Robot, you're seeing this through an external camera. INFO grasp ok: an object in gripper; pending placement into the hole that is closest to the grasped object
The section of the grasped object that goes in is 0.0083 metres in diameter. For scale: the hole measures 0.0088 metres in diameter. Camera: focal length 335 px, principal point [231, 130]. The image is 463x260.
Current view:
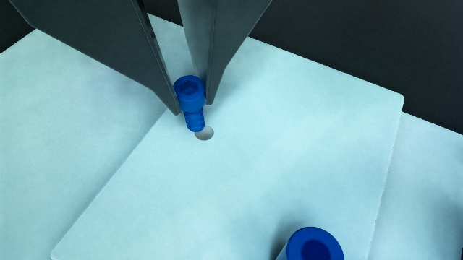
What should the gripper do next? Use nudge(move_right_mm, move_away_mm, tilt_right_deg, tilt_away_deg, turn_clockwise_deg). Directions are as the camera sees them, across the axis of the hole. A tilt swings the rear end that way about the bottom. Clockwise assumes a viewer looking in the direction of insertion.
nudge(3.8, -1.6, 6, 6, 0)
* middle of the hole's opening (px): [204, 132]
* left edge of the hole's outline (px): [194, 132]
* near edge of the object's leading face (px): [195, 132]
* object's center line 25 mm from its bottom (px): [189, 92]
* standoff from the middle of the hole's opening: 3 mm
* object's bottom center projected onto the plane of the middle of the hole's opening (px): [195, 129]
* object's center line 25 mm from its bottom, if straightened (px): [195, 87]
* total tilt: 8°
